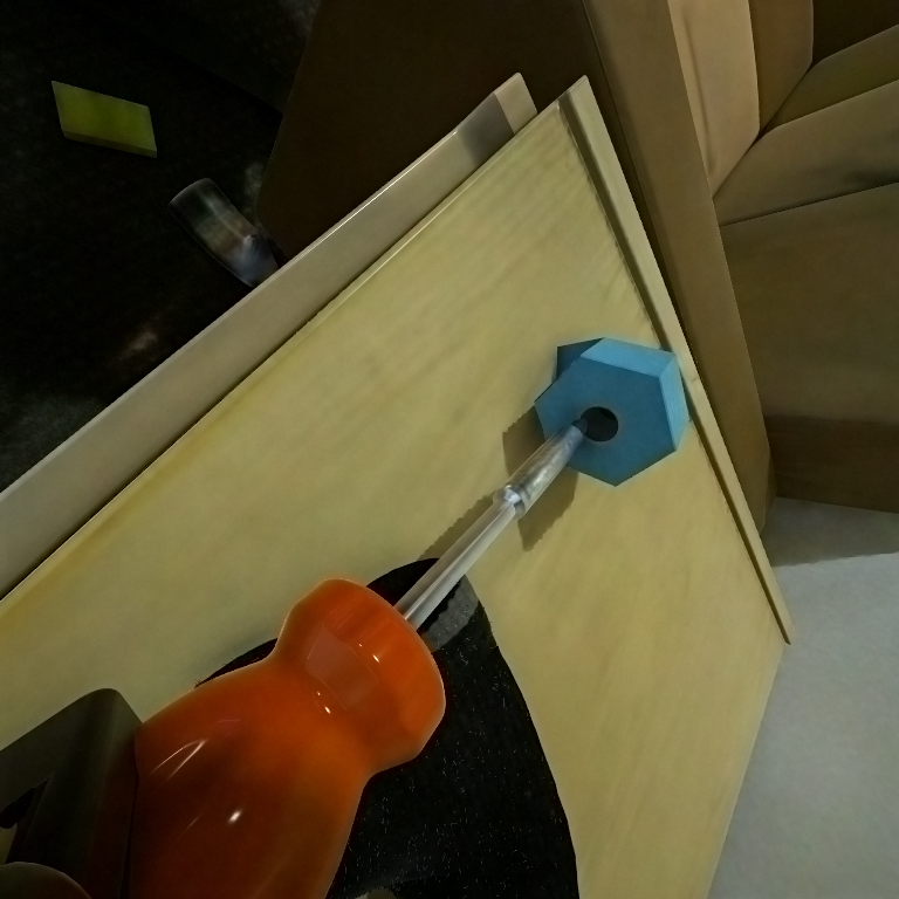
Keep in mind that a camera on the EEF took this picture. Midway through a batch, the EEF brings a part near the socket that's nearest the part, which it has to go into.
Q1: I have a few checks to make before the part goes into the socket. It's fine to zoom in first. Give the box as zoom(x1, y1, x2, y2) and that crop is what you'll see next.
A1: zoom(540, 340, 660, 460)
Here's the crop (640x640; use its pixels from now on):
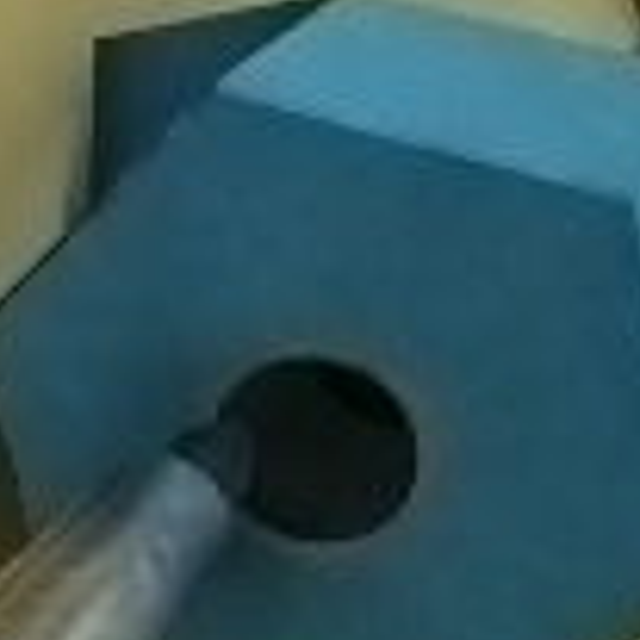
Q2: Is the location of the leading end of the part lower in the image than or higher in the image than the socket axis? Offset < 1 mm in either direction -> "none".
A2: none
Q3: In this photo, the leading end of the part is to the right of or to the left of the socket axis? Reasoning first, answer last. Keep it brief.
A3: Leading end at (239, 433), socket at (311, 451)
Gap along the axis ≈ 0.4 mm
Pushed straight in, it lands at (241, 431)
Its miss has a component of 73.5 px to the left
Scale that way ≈ 14.88 px/mm
Offset = 73.5 / 14.88 = 4.9 mm
Answer: Left
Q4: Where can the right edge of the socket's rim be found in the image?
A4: (415, 479)
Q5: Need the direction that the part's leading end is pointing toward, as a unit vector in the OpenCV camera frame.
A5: [0.58, -0.42, 0.70]
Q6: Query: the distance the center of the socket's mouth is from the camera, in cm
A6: 14.8 cm
